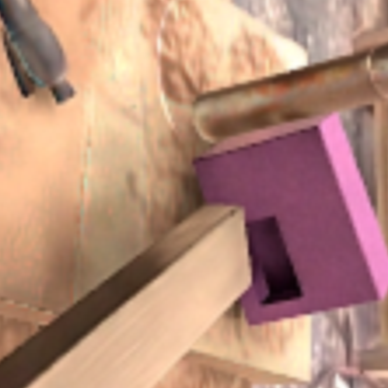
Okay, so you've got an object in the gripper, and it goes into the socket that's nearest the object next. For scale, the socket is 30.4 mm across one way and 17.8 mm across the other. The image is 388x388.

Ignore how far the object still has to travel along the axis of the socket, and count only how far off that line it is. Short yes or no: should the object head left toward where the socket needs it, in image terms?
No

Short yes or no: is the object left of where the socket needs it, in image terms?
Yes

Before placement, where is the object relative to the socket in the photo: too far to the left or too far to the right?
It's too far to the left.

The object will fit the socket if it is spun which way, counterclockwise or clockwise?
counterclockwise

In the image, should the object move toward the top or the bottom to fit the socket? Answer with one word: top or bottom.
bottom

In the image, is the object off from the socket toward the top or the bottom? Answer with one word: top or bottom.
top
